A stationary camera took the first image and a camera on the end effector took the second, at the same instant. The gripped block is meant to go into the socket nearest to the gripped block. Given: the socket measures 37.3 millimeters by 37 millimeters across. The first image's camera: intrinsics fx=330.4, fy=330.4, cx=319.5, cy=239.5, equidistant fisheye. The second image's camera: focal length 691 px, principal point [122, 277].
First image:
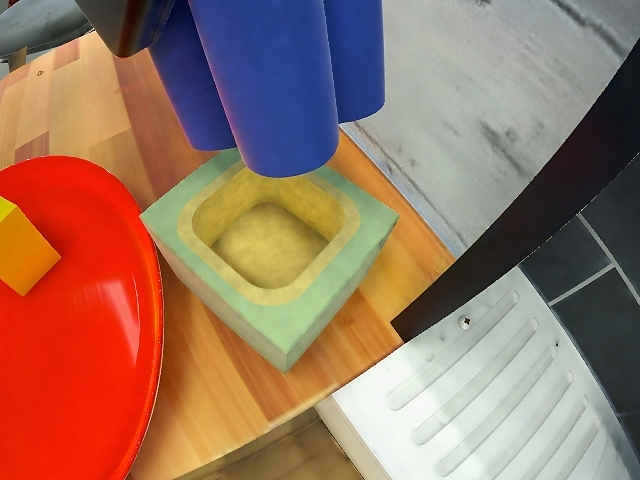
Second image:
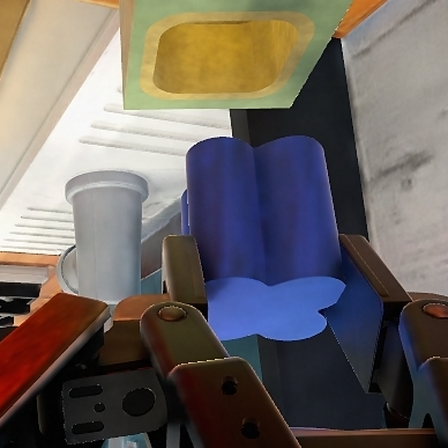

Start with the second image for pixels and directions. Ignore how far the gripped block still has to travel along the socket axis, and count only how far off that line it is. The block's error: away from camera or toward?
Away from the camera.
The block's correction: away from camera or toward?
Toward the camera.
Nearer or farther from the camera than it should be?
farther
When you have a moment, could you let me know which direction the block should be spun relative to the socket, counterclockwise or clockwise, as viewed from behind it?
Clockwise
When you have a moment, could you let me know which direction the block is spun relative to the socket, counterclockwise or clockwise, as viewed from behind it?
Counterclockwise
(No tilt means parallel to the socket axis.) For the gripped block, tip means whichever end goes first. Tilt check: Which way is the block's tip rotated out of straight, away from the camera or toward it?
The tip is rotated 15° away from the camera.
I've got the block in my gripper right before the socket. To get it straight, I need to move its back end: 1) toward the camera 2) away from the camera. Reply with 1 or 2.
2
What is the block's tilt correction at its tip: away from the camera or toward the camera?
The tip needs 15° toward the camera.
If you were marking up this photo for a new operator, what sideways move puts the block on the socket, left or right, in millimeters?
Left, 4.6 mm
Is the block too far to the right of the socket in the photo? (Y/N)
Y
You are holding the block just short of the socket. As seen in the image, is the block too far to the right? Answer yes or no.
Yes
